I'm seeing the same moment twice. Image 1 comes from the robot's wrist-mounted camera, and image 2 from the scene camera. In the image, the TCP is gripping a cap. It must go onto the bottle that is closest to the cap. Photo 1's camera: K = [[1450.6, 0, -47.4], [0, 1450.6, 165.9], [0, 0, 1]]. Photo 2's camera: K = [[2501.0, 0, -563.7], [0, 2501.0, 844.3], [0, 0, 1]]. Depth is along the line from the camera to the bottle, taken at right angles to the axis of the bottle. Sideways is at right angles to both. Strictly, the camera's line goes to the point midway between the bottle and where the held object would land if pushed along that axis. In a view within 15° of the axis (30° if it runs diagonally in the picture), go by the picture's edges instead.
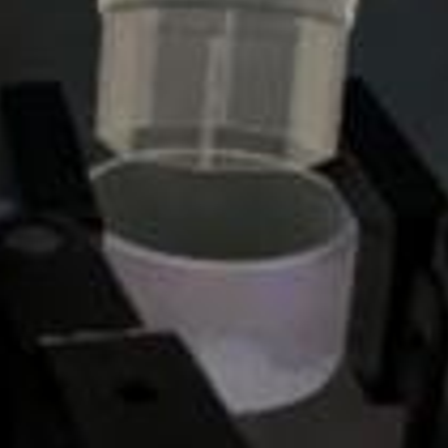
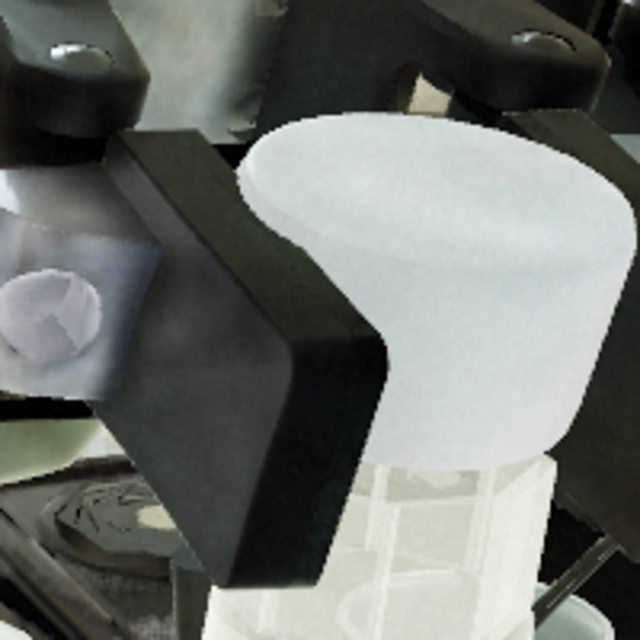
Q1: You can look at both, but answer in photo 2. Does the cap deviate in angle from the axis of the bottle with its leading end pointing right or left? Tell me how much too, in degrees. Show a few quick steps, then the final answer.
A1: Leading end at (380, 377)
10 mm back along its center line: (414, 265)
If it were straight, that would be at (397, 257)
The difference has a component of 17.8 px right
At about 13.27 px/mm, that's 17.8 / 13.27 = 1.3 mm
Its tail end leans asin(1.3 / 10) = 7° that way, so its leading end points left
Answer: 7° left
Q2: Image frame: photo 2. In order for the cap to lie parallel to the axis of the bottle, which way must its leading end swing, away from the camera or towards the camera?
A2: Towards
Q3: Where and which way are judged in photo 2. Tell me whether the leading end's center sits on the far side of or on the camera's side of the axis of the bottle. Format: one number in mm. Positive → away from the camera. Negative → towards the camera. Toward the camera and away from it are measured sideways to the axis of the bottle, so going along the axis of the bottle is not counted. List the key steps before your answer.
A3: Photo 2: leading end at (380, 377), bottle at (392, 452)
Photo 1: leading end at (211, 203), bottle at (213, 145)
Let g be the gap along the axis, d the offset away from photo 2's camera, and s the offset to the right in photo 2
s ≈ -1.8 mm
In photo 2 it looks 6.0 mm out along the axis: 0.94 g + 0.35 d = 6.0
In photo 1 it looks 0.3 mm across the axis (right is positive): 0.7 d + 0.71 s = 0.3
Solving: g = 5.5 mm, d = 2.3 mm
Answer: 2.3
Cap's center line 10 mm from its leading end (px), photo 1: (205, 287)
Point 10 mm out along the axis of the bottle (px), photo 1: (206, 236)
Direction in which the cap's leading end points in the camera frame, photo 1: [0.00, -0.92, -0.40]
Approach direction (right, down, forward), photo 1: [0.04, -0.97, -0.23]
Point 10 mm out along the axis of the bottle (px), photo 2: (409, 335)
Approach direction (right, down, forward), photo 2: [0.05, 0.87, 0.49]
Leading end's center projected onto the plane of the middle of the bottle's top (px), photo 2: (371, 441)
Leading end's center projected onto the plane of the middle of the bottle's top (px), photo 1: (215, 151)
